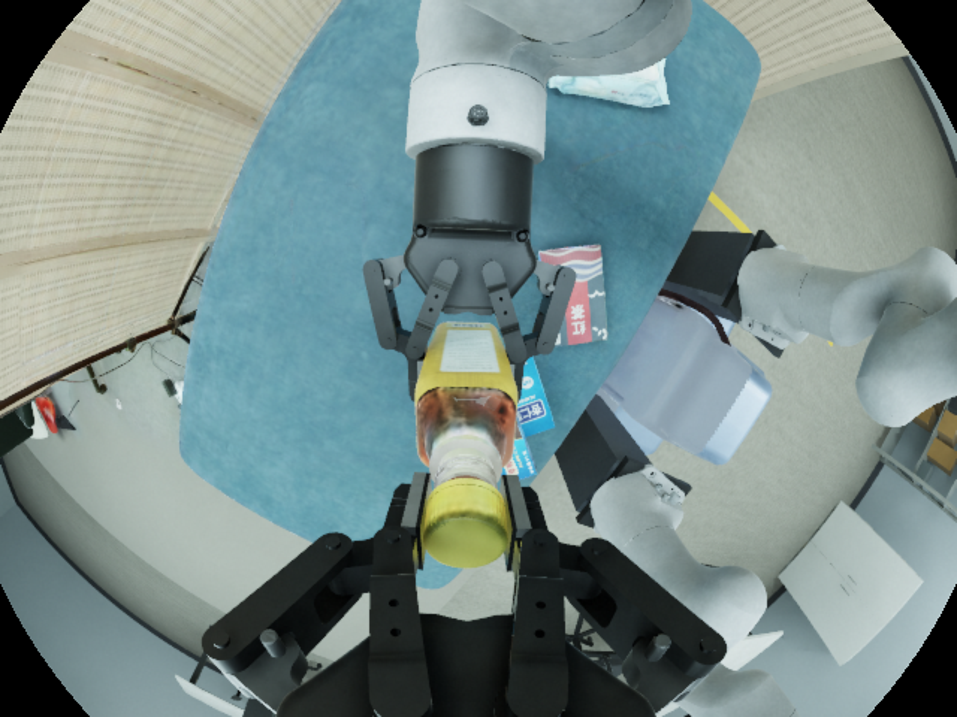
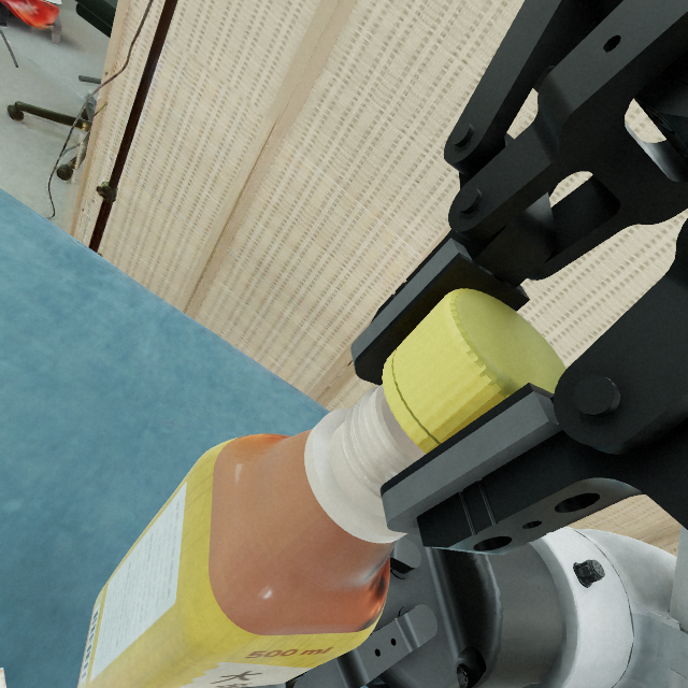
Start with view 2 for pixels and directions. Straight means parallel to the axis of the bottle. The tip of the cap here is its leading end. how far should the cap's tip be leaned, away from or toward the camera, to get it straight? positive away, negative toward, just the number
-1.6°
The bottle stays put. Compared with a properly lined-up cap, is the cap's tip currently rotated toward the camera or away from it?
The tip is rotated 1.6° away from the camera.
